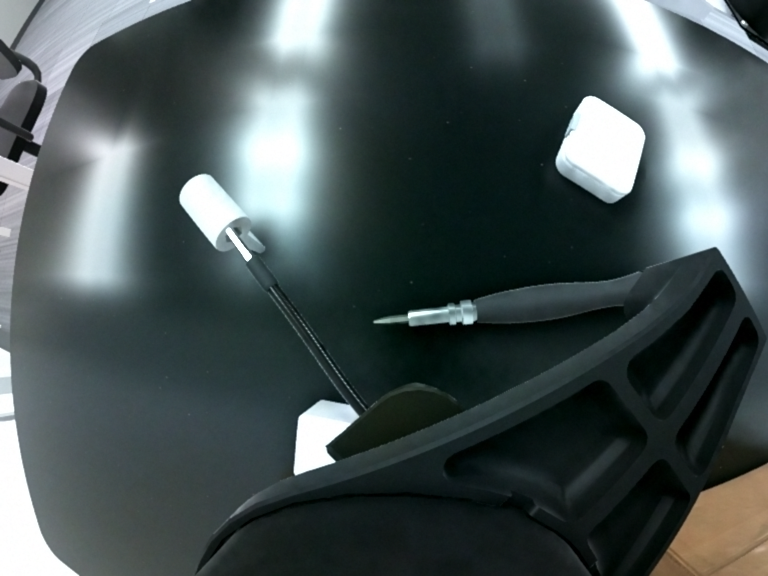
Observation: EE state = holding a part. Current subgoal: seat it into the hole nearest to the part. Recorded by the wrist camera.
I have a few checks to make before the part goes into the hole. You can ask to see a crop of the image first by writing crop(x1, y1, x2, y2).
crop(190, 180, 290, 280)
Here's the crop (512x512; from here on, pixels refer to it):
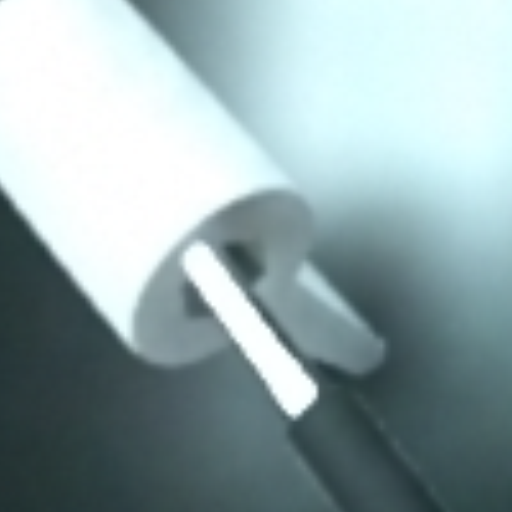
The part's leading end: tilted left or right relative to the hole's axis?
right
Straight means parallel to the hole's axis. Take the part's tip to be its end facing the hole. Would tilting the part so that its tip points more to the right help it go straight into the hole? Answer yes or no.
no
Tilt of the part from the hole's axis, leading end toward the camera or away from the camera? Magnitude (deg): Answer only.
away, 2°
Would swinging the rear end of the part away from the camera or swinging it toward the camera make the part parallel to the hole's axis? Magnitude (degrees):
away, 2°
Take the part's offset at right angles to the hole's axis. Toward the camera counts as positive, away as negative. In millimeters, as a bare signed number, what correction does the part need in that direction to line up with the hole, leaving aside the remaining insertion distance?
-7.7
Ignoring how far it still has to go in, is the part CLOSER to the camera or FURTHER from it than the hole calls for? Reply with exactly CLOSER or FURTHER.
CLOSER
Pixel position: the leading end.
(195, 249)
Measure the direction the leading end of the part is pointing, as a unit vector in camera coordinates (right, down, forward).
[-0.66, -0.73, 0.19]
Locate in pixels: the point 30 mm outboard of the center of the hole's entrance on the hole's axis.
(429, 507)
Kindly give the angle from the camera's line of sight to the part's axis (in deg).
55°
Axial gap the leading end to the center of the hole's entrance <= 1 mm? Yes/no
yes
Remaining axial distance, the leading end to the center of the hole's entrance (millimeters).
0.5 mm
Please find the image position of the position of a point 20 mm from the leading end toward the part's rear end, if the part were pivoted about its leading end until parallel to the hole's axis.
(331, 403)
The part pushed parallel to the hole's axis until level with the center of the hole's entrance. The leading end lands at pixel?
(192, 246)
